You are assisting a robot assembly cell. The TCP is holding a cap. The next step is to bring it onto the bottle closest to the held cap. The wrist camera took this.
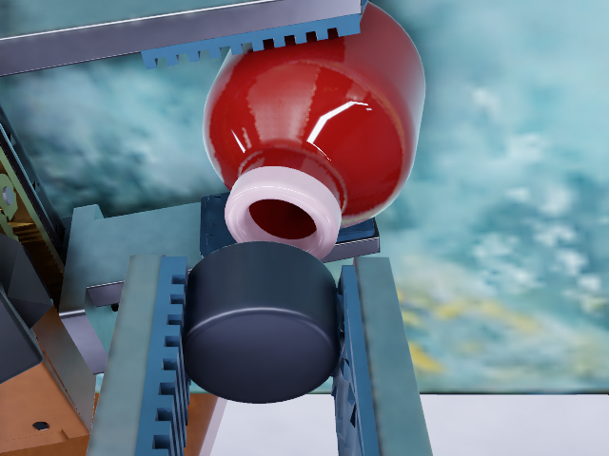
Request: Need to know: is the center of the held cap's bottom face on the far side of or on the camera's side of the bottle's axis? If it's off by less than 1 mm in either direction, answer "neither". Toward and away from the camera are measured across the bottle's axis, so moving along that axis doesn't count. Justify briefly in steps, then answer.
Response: Leading end at [260, 294], bottle at [278, 229]
Gap along the axis ≈ 17.0 mm
Pushed straight on, it lands at [283, 223]
Its miss has a component of 6.6 px towards the camera
Scale that way ≈ 3.55 px/mm
Offset = 6.6 / 3.55 = 1.9 mm
Final answer: Camera's side
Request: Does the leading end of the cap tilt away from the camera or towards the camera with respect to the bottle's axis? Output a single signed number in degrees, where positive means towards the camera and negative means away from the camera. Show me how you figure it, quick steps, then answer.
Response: Leading end at [260, 294]
10 mm back along its center line: [260, 341]
If it were straight, that would be at [245, 342]
The difference has a component of 4.3 px towards the camera
At about 3.38 px/mm, that's 4.3 / 3.38 = 1.3 mm
Its back end leans asin(1.3 / 10) = 7° that way, so its leading end points away from the camera
Final answer: -7
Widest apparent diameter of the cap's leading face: 153 px
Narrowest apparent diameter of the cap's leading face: 102 px
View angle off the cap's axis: 48°
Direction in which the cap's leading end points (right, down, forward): [-0.04, -0.68, 0.73]
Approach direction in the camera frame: [0.21, -0.71, 0.67]
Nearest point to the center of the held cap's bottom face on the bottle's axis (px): [255, 299]
